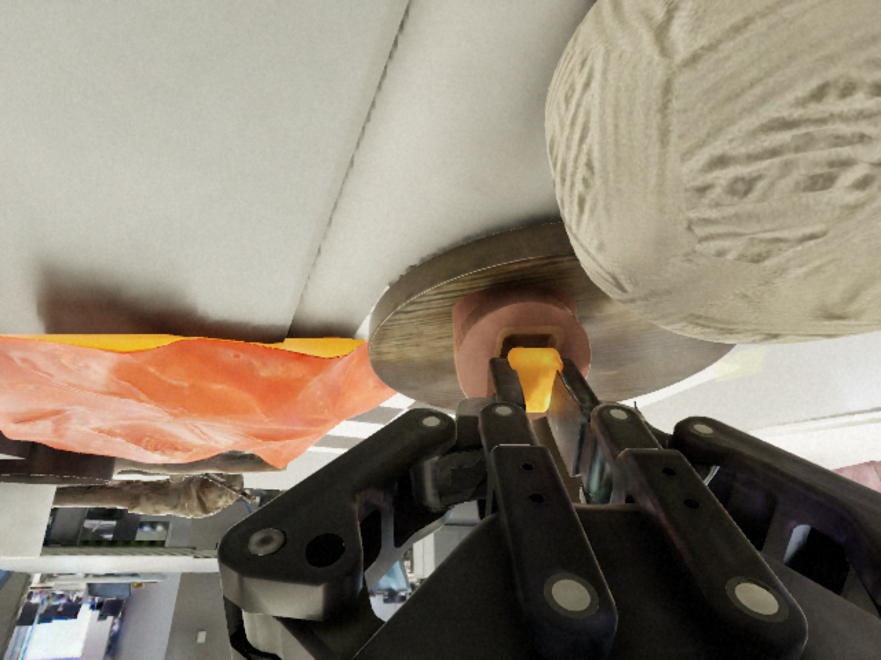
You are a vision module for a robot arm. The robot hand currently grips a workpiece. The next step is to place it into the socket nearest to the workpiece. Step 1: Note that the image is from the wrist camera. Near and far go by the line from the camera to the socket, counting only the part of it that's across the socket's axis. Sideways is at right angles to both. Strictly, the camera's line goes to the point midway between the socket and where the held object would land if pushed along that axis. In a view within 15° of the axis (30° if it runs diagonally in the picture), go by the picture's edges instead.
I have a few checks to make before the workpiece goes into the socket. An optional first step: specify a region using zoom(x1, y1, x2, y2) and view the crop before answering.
zoom(440, 280, 580, 420)
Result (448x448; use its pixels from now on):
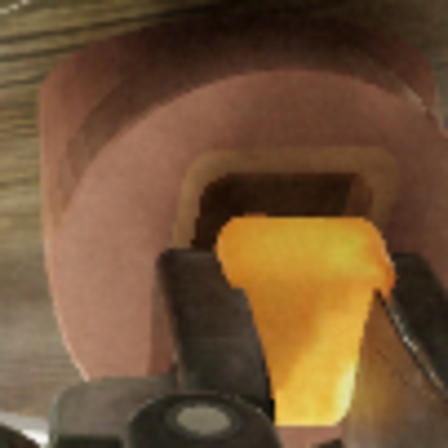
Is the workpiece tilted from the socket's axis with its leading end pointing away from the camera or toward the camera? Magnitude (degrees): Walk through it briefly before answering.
If it were straight, the workpiece would be seen about 31° from end-on
It's seen about 39° from end-on
Its back end leans 39 - 31 = 8° away from the camera, so its leading end points toward the camera
Final answer: toward, 8 degrees
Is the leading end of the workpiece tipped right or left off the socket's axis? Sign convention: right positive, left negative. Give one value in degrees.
9
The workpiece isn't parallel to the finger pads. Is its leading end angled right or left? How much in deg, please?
0 degrees
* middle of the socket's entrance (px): (271, 272)
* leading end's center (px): (279, 286)
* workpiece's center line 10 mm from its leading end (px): (292, 348)
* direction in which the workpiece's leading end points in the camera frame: [0.02, -0.56, 0.83]
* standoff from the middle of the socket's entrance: 3.6 mm
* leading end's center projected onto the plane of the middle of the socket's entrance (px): (272, 271)
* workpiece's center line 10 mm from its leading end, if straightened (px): (301, 333)
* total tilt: 12 degrees
